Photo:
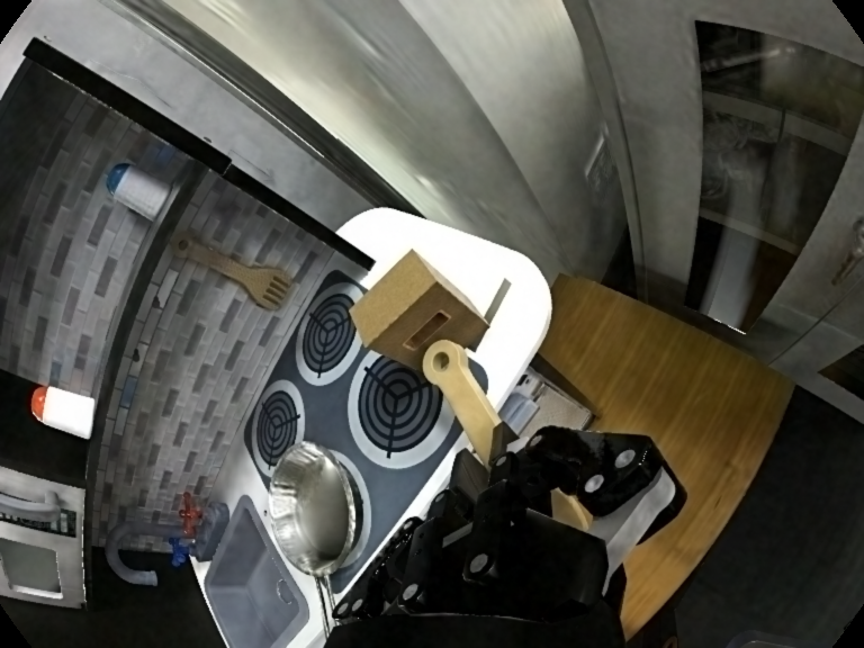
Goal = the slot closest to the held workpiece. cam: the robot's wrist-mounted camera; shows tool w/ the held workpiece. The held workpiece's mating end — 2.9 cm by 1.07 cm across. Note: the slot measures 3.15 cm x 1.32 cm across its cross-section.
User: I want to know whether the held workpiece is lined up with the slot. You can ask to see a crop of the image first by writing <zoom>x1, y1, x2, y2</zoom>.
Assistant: <zoom>370, 310, 560, 500</zoom>
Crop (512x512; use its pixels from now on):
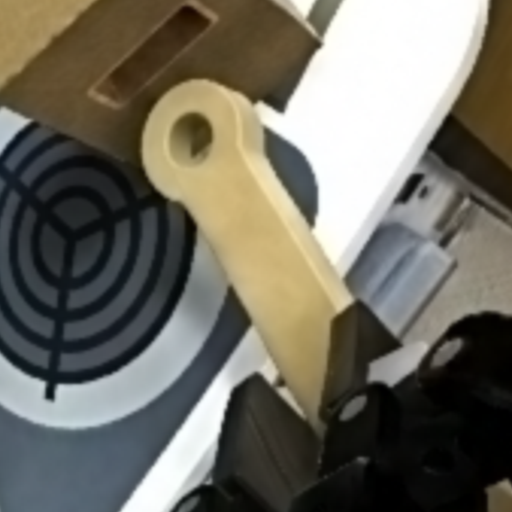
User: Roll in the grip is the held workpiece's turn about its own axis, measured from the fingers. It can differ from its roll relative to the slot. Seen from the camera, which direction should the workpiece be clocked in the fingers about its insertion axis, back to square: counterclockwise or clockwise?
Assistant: clockwise
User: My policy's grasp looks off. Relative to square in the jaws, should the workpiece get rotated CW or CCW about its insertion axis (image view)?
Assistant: CW
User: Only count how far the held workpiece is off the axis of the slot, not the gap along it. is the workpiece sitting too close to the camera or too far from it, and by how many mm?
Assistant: too far from the camera, 7 mm
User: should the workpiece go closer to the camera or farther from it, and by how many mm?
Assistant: closer to the camera, 7 mm
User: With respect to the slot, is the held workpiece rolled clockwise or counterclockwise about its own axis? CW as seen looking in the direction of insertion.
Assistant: counterclockwise
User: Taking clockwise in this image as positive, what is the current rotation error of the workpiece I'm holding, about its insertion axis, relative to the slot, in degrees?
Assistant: -6°
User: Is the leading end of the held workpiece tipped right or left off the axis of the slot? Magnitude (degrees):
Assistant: right, 1°
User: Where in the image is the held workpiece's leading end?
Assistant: (174, 99)
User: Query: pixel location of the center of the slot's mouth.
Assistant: (153, 55)
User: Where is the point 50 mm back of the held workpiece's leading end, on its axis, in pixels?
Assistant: (272, 264)
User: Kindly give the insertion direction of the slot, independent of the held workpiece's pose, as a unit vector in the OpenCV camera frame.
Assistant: [-0.44, -0.67, 0.60]
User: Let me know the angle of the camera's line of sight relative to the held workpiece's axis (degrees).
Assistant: 55°
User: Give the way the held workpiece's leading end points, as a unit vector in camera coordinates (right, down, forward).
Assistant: [-0.42, -0.67, 0.62]
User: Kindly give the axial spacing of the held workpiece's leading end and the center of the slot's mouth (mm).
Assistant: 10 mm
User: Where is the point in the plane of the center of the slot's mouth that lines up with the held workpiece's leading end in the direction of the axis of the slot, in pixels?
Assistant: (157, 72)
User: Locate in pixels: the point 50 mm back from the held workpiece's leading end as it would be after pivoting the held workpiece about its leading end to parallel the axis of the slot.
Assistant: (276, 264)
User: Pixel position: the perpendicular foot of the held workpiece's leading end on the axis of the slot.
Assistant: (170, 83)
